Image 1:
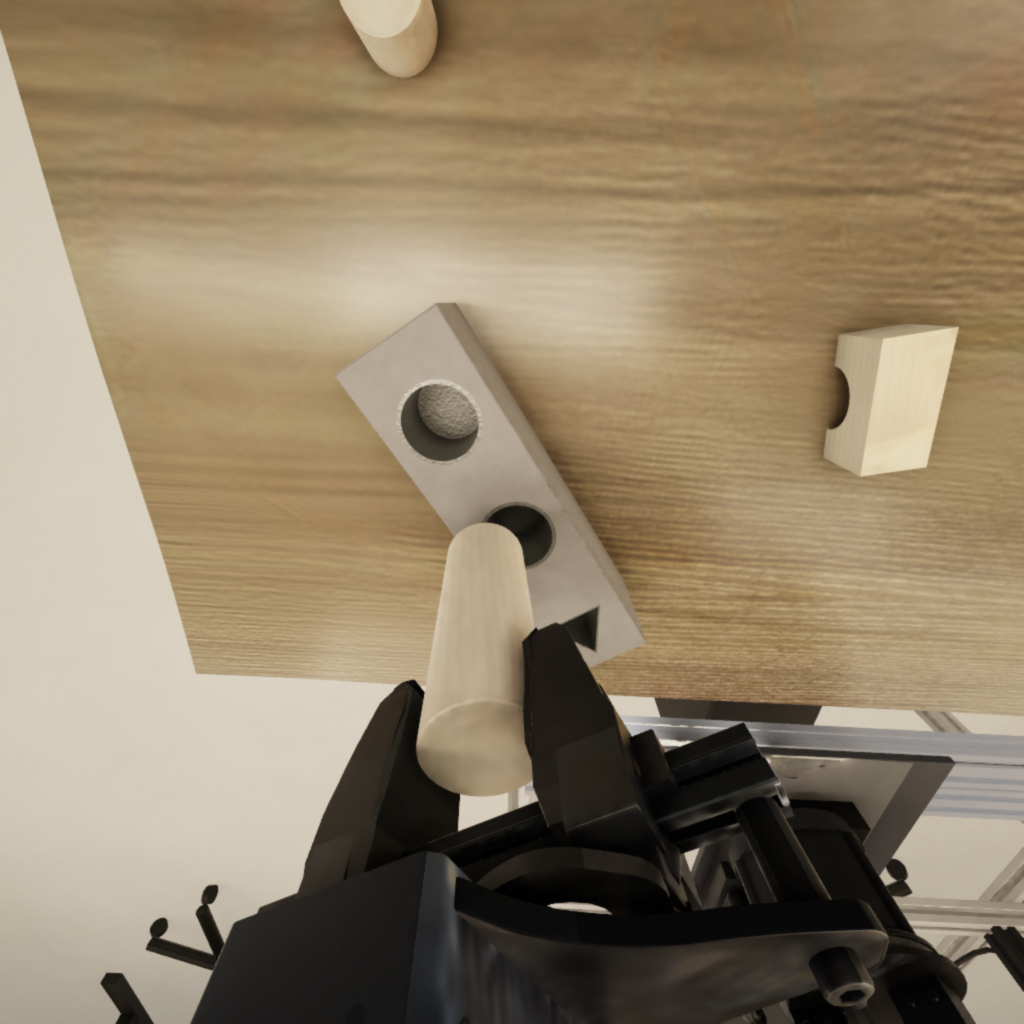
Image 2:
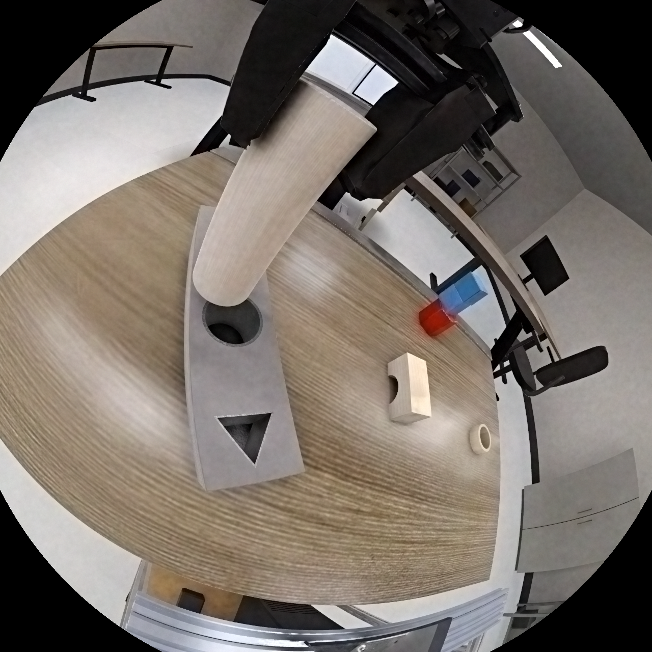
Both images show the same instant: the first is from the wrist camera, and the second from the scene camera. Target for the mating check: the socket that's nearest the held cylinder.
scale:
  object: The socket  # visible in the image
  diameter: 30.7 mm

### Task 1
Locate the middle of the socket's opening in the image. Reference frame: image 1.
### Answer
(517, 537)
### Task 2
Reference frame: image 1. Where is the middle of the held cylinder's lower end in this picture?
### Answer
(485, 555)
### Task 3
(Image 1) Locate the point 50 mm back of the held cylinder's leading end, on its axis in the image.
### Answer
(486, 636)
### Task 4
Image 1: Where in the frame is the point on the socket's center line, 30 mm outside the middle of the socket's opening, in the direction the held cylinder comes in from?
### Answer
(517, 574)
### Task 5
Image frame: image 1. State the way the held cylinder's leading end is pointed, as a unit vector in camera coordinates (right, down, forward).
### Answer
[-0.06, -0.39, 0.92]
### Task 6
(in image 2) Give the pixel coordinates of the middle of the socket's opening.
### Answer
(233, 317)
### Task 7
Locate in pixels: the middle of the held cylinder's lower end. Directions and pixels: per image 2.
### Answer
(222, 280)
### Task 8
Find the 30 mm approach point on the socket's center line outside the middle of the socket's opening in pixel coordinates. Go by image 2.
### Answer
(249, 282)
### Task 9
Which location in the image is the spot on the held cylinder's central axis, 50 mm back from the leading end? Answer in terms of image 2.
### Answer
(268, 196)
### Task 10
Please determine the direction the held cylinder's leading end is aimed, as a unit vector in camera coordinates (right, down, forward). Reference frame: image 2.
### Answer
[-0.58, 0.46, 0.67]
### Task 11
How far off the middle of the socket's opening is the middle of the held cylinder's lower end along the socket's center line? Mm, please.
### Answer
19.6 mm
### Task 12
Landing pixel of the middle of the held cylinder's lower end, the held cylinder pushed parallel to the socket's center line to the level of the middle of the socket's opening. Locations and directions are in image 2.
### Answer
(214, 303)
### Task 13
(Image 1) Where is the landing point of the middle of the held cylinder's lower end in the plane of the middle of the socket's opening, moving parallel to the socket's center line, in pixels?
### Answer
(488, 533)
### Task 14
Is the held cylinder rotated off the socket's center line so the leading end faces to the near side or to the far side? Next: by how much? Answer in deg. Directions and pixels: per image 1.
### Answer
Far side, 2°
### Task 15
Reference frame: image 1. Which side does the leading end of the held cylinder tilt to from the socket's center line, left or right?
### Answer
Left
